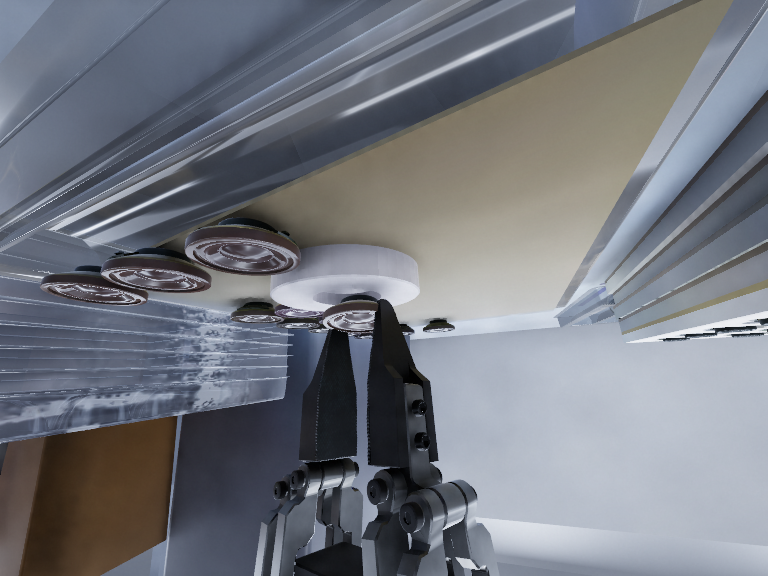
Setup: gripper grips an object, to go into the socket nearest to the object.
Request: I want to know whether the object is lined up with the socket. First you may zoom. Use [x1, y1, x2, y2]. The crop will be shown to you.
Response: [290, 220, 480, 410]
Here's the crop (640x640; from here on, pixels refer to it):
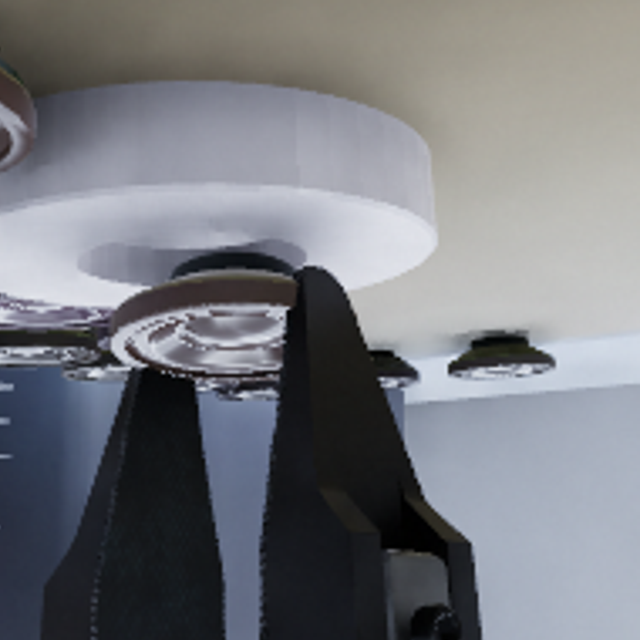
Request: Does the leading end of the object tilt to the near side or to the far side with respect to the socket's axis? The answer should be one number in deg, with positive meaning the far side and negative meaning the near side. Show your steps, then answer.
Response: If it were straight, the object would be seen about 77° from end-on
It's seen about 68° from end-on
Its back end leans 77 - 68 = 9° to the near side, so its leading end points to the far side
=> 9
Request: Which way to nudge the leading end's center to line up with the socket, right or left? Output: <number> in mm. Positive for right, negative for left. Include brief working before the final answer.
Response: Leading end at x=234, y=274, socket at x=193, y=263
Gap along the axis ≈ 3.2 mm
Pushed straight in, it lands at x=233, y=252
Its miss has a component of 40.8 px right
Scale that way ≈ 7.15 px/mm
Offset = 40.8 / 7.15 = 5.7 mm
=> -5.7
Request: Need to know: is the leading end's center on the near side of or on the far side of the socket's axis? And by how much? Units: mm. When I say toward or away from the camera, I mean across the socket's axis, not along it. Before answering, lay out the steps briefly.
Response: Leading end at x=234, y=274, socket at x=193, y=263
Gap along the axis ≈ 3.2 mm
Pushed straight in, it lands at x=233, y=252
Its miss has a component of 9.8 px to the near side
Scale that way ≈ 1.7 px/mm
Offset = 9.8 / 1.7 = 5.8 mm
=> 5.8 mm to the near side
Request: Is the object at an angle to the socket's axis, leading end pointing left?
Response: No
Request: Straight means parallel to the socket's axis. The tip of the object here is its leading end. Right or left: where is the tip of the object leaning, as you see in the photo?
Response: right
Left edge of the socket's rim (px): x=76, y=266
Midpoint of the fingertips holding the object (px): x=235, y=303
